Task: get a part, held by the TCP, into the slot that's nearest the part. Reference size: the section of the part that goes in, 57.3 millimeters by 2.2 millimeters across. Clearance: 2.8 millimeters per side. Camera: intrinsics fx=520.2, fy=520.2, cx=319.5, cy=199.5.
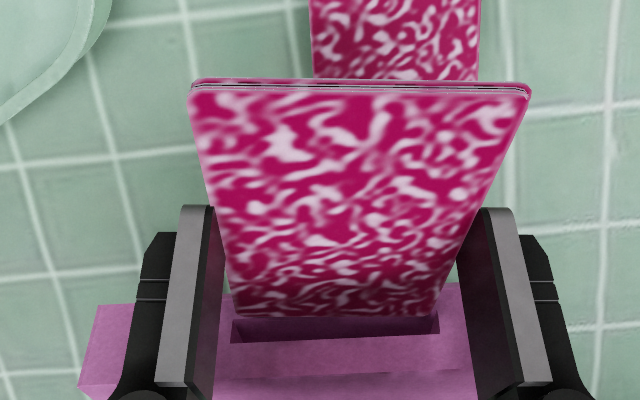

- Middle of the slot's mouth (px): [334, 326]
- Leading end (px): [333, 313]
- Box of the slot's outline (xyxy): [229, 309, 441, 343]
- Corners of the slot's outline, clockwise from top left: [231, 319], [437, 309], [441, 333], [229, 343]
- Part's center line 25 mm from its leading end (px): [338, 273]
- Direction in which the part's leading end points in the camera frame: [-0.03, 0.60, 0.80]
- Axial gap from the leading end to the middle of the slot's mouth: 4.1 mm
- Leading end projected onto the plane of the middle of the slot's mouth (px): [334, 319]
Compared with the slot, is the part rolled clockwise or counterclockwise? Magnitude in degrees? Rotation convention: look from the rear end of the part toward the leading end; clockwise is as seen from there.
Clockwise, 0.6 deg
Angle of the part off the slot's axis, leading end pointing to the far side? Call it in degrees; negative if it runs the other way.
+1.4
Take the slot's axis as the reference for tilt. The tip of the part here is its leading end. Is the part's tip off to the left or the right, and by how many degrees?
The left, 5.1°
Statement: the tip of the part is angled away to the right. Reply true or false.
false
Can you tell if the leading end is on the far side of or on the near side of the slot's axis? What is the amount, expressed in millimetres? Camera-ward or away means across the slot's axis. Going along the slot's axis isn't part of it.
Far side, 2.2 mm
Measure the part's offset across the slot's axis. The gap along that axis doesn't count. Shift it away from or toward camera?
Toward
